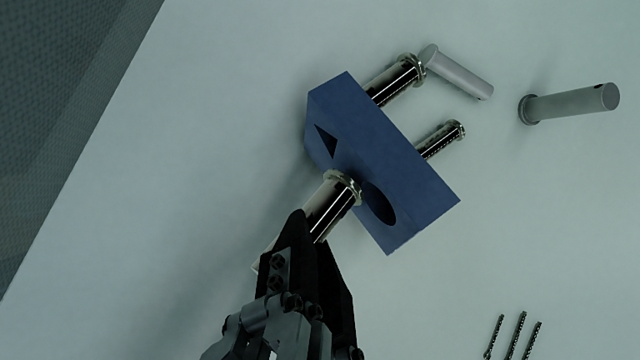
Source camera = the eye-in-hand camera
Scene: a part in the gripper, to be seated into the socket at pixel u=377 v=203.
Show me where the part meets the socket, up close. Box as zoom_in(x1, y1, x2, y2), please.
zoom_in(280, 110, 470, 300)
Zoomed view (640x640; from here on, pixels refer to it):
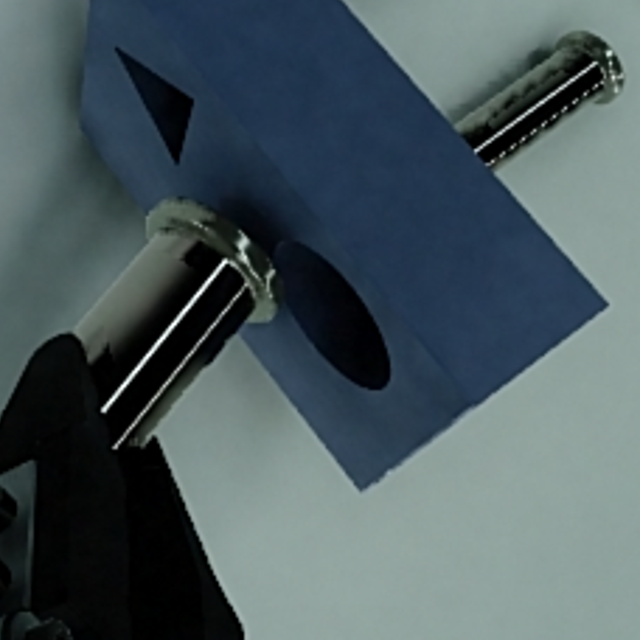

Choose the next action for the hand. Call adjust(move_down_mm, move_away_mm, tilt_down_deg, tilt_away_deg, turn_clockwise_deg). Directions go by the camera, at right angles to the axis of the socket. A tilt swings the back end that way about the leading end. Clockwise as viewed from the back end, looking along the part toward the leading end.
adjust(17.7, -8.4, -16, 4, 0)

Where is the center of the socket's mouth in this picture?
(329, 316)

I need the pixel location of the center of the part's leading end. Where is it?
(222, 251)

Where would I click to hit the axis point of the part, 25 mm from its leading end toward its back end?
(125, 367)

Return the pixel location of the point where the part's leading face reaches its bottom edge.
(282, 304)

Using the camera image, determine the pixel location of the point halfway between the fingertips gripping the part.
(89, 390)

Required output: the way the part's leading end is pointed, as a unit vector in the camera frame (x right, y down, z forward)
[0.62, -0.70, 0.36]

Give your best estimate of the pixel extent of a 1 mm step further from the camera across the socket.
2.4

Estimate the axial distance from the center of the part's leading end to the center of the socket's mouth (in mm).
5.6 mm

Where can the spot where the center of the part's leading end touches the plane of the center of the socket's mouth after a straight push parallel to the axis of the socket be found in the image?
(249, 233)

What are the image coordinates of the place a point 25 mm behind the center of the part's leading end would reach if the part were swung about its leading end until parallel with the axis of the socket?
(94, 336)
